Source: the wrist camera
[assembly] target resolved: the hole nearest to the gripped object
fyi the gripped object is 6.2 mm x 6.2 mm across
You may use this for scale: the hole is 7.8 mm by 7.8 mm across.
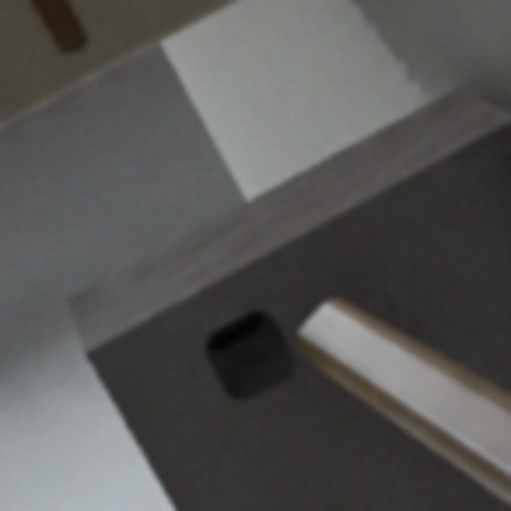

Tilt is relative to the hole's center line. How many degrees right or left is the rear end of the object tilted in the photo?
3° right.

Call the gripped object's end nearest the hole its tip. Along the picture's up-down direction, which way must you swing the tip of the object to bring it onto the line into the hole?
Upward

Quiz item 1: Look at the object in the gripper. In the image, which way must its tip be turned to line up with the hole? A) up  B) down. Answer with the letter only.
A

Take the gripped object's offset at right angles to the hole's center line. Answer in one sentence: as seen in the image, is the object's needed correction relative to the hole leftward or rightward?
Its needed correction is leftward.

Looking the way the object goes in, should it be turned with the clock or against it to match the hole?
With it

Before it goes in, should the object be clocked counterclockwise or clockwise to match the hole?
clockwise

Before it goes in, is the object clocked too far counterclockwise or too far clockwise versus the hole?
counterclockwise

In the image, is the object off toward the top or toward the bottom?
Top
